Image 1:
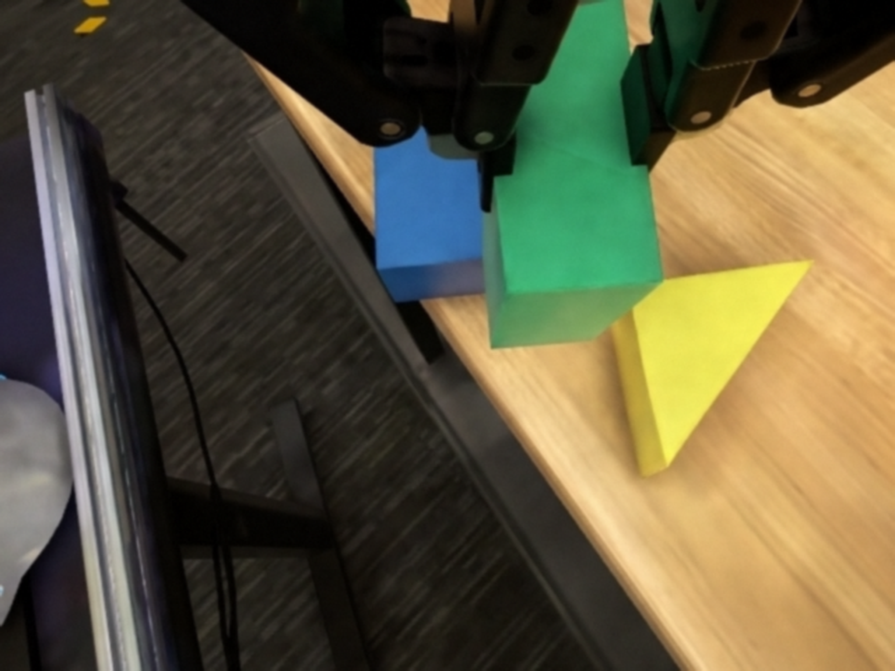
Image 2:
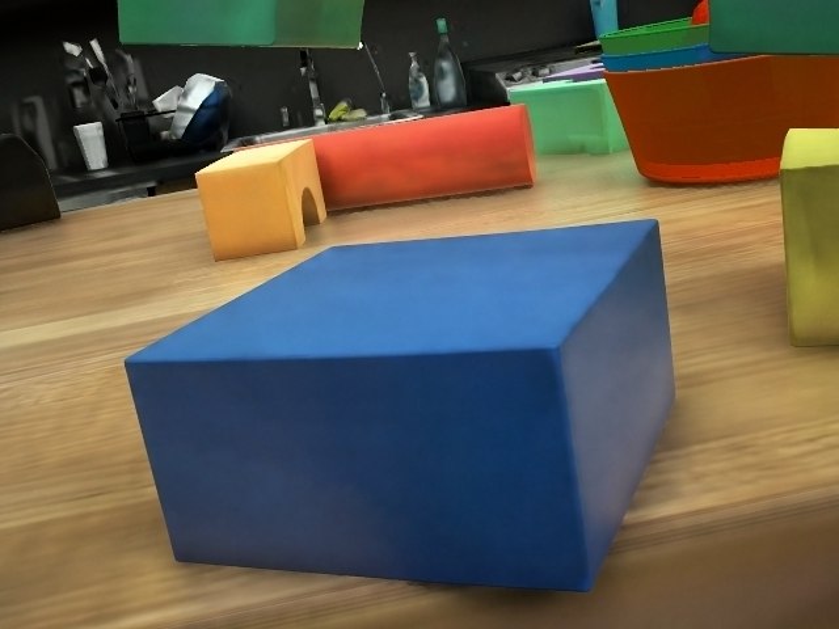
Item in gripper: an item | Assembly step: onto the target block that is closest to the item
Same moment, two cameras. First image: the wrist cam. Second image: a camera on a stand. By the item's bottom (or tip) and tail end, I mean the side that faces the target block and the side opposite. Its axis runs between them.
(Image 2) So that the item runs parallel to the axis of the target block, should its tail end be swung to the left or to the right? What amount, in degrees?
Left, 10°
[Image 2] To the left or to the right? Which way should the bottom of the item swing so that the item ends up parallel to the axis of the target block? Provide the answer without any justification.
Right
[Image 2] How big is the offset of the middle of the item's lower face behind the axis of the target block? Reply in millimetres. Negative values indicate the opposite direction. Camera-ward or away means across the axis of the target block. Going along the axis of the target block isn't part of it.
+21.9
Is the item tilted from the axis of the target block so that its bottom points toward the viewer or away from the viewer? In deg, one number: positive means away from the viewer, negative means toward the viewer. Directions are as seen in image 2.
-1
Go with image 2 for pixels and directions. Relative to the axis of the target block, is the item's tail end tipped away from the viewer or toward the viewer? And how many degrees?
Away, 1°
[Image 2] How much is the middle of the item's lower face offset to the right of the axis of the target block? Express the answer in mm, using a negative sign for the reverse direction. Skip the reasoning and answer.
+22.7
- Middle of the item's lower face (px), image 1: (521, 151)
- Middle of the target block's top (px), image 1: (455, 187)
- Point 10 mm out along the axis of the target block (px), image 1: (452, 173)
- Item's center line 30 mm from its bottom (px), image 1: (530, 105)
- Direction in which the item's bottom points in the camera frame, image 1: [0.03, 0.19, 0.98]
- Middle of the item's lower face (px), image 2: (503, 50)
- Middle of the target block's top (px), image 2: (414, 282)
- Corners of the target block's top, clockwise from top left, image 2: (114, 360), (330, 244), (663, 217), (561, 348)
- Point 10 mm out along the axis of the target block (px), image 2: (405, 228)
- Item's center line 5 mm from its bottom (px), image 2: (504, 23)
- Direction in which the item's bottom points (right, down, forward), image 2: [-0.02, 0.97, 0.25]
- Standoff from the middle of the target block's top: 36.7 mm
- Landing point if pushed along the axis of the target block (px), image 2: (529, 238)
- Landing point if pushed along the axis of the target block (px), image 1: (522, 203)
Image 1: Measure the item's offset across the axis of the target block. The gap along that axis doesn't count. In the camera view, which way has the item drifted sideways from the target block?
To the right
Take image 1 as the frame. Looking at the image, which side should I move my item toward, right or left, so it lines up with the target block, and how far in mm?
Left, 28.6 mm
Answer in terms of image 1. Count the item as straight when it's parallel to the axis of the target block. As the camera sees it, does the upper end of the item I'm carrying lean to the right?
Yes
